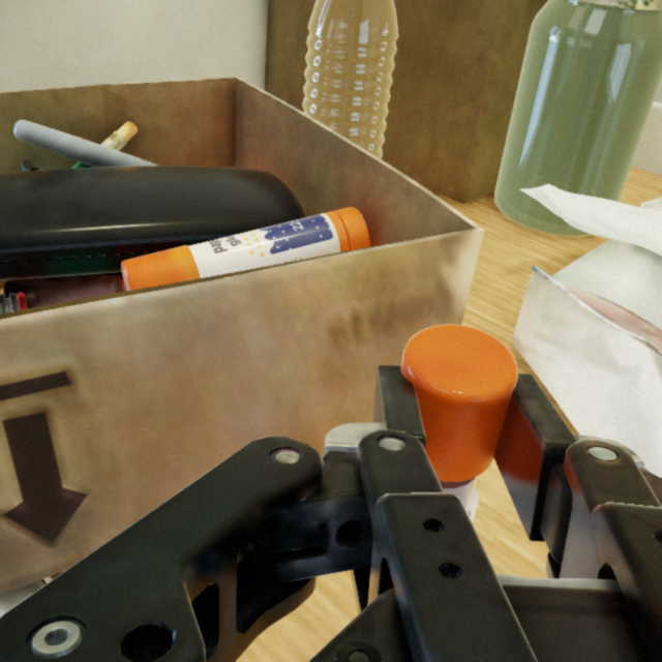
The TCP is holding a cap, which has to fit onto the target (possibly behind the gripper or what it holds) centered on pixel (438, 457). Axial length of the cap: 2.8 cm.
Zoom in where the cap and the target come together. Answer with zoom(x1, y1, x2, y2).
zoom(350, 330, 610, 590)
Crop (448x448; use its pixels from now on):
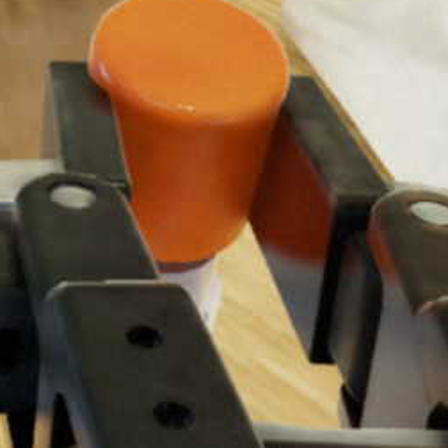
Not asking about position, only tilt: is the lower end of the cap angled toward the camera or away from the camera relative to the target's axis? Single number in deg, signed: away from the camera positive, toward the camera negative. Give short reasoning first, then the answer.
If it were straight, the cap would be seen about 49° from end-on
It's seen about 43° from end-on
Its top leans 49 - 43 = 6° toward the camera, so its lower end points away from the camera
Answer: 6
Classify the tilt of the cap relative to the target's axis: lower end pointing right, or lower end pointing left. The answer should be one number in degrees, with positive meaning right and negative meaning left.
0
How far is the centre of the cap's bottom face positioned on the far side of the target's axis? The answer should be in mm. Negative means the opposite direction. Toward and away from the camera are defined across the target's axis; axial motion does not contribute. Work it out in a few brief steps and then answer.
Lower end at (158, 190), target at (152, 219)
Gap along the axis ≈ 5.9 mm
Pushed straight on, it lands at (151, 219)
Its miss has a component of 0.4 px toward the camera
Scale that way ≈ 4.61 px/mm
Offset = 0.4 / 4.61 = 0.1 mm
Answer: -0.1
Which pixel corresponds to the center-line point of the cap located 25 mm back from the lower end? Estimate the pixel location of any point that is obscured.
(189, 63)
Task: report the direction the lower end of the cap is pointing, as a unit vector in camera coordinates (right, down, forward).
[-0.06, 0.77, 0.64]
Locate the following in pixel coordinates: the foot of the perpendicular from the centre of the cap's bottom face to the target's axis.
(159, 190)
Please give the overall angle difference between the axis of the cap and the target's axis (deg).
6 deg
